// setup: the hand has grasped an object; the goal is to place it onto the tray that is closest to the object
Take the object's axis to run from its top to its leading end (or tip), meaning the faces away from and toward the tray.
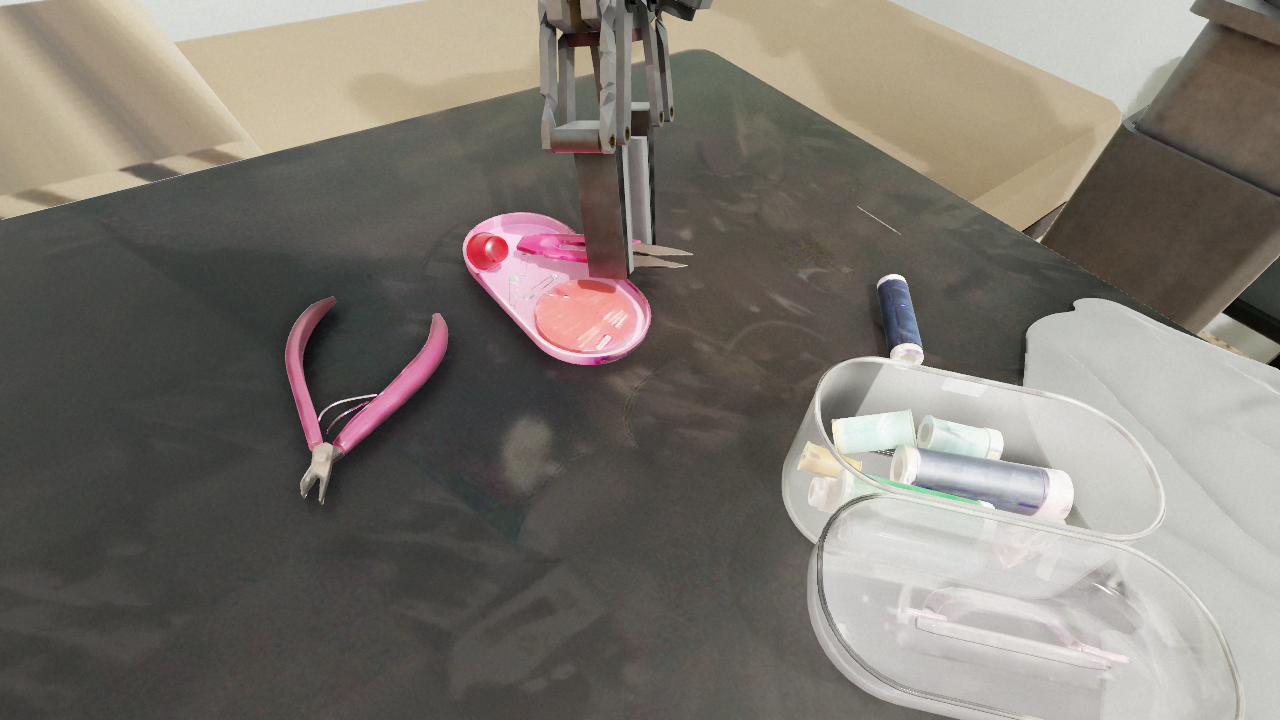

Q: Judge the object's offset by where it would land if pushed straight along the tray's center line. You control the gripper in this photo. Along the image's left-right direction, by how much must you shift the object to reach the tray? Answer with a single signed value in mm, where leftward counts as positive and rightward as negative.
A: +25 mm

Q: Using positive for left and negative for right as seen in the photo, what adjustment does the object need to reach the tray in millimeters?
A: +25 mm

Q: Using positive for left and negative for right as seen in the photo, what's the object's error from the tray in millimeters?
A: -25 mm

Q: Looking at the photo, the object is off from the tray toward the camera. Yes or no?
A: No

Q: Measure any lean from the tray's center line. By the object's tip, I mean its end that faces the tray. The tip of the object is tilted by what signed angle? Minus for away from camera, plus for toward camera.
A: +7°

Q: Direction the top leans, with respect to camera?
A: Away from the camera.

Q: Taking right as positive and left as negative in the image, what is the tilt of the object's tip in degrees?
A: 10°
